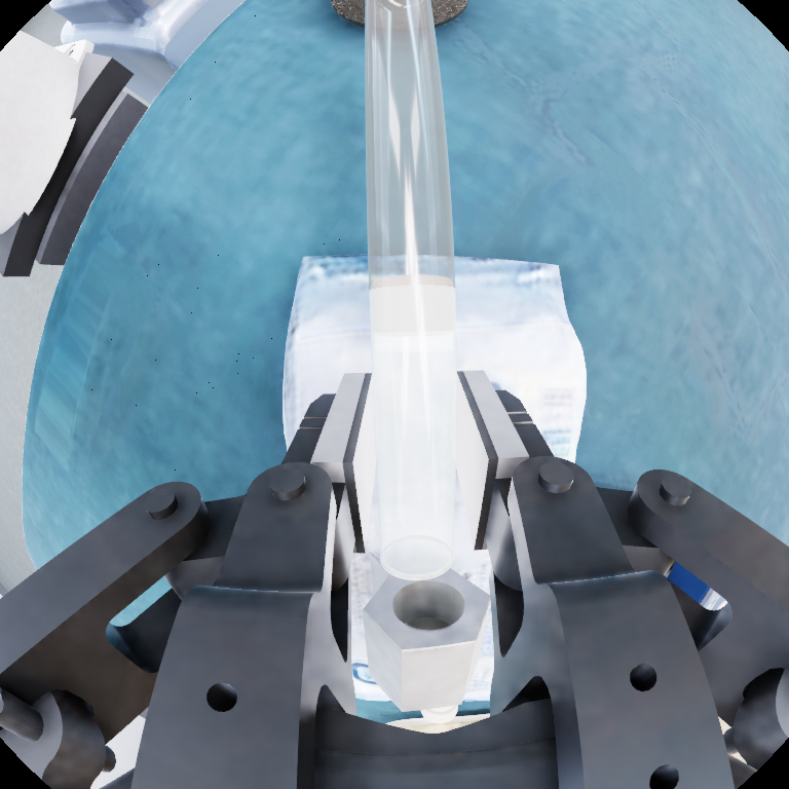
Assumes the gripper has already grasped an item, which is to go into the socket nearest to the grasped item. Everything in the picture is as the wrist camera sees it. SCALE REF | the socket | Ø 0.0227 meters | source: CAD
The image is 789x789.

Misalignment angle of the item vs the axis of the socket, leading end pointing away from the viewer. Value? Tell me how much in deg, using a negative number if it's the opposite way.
-2
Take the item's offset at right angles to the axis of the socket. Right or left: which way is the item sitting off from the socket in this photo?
left
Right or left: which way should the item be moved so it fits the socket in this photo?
right
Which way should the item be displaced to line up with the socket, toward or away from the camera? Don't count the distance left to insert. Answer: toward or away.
away
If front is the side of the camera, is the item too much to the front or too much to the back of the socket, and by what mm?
Too much to the front, 0.9 mm.
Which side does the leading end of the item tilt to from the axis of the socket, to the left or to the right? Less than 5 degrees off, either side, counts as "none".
none
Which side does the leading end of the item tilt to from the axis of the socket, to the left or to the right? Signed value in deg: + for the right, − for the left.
+1
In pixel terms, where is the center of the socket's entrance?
(428, 603)
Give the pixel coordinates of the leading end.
(416, 558)
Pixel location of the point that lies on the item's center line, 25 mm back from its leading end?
(416, 479)
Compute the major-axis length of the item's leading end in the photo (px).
74 px
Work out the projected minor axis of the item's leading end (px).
43 px
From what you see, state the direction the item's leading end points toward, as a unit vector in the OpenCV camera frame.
[0.03, 0.98, 0.19]
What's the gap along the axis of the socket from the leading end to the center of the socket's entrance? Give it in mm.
20.1 mm
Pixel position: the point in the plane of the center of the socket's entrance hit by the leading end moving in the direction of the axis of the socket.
(415, 605)
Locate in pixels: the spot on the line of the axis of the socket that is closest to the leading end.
(431, 556)
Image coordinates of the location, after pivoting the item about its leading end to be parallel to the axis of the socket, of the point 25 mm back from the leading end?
(418, 480)
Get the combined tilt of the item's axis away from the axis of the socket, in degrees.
2 degrees
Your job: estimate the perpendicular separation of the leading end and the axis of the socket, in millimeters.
4.1 mm
